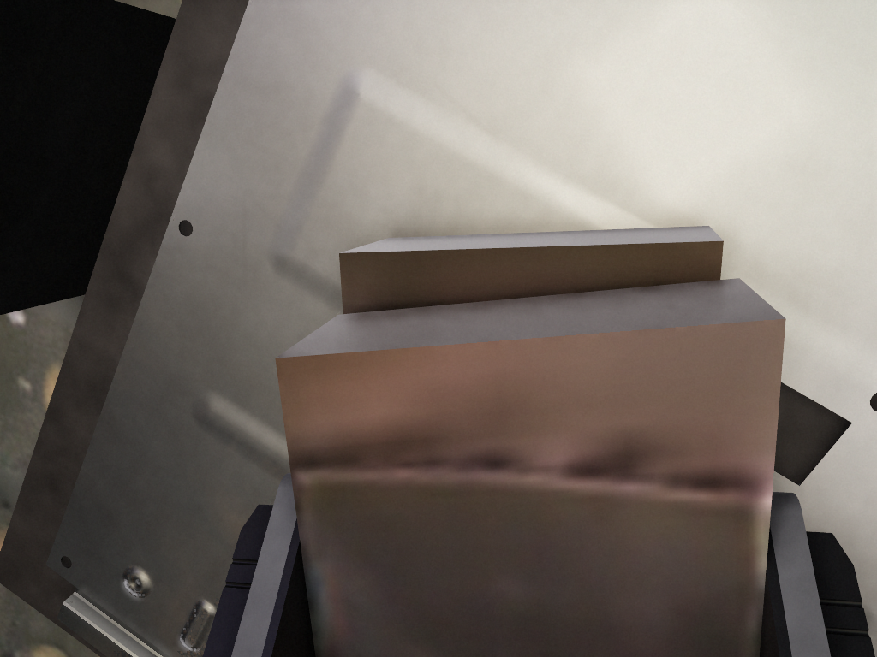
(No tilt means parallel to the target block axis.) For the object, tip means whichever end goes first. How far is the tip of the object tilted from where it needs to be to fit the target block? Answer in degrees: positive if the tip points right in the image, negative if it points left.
-5°
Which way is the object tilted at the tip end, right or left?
Left
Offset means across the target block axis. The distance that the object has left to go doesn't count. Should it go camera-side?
No.
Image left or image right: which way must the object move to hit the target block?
Image left
